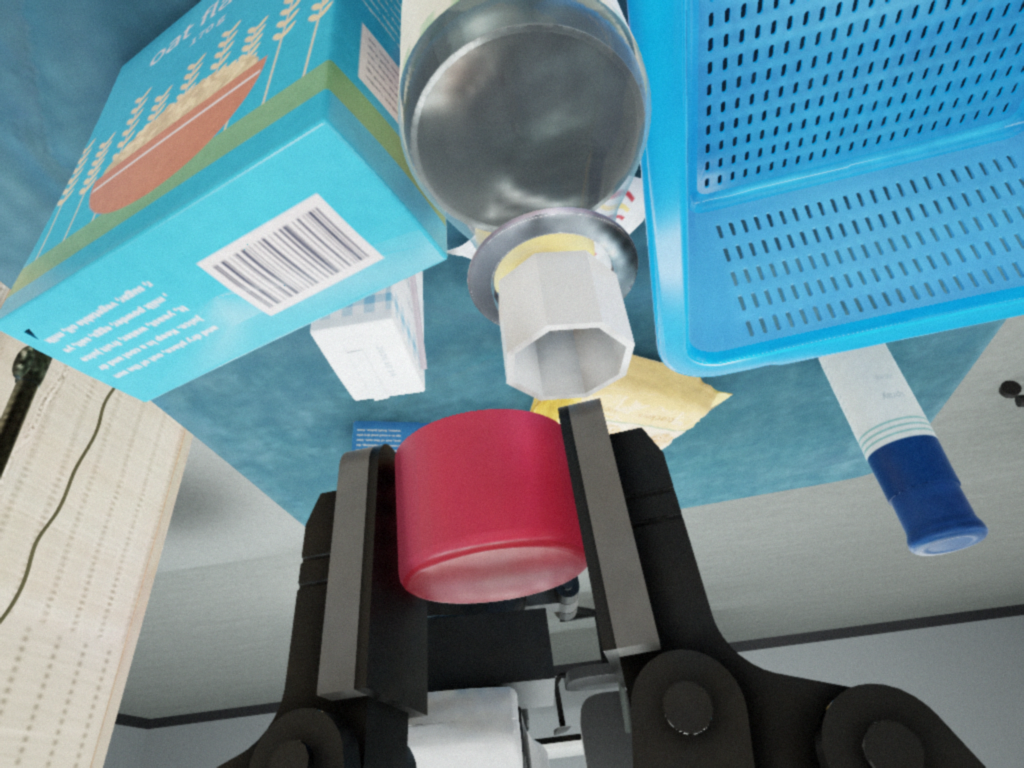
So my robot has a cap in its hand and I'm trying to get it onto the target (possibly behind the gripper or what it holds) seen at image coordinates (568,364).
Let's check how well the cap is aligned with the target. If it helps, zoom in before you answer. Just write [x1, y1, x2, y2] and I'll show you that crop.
[200, 220, 700, 720]
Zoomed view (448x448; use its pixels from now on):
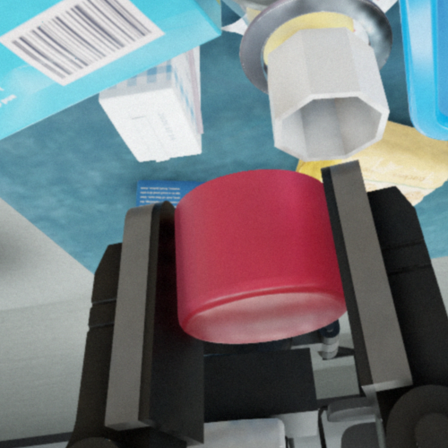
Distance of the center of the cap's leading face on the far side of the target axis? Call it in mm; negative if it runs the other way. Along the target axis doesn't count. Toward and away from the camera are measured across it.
1.4
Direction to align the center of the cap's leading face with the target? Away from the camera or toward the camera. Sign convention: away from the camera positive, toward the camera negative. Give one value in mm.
-1.4
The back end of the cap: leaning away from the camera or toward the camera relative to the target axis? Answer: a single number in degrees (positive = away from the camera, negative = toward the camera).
1
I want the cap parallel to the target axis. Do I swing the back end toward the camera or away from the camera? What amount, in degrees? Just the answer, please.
toward, 1°
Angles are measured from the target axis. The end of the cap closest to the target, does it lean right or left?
It leans left.
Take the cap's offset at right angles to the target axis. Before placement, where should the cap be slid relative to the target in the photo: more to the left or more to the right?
It should be slid more to the right.
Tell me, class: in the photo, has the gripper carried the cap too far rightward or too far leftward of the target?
It has carried it too far leftward.
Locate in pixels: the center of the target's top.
[330, 129]
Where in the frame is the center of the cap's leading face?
[254, 210]
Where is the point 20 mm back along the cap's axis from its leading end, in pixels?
[266, 316]
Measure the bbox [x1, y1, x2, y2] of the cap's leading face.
[174, 169, 331, 244]
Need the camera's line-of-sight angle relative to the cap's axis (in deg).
63°
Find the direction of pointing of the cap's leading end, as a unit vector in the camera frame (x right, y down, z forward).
[-0.13, -0.83, 0.55]
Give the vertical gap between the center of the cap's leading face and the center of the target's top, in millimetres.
15.5 mm
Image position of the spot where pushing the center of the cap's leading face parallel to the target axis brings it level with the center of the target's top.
[248, 144]
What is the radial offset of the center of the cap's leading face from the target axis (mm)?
16.9 mm
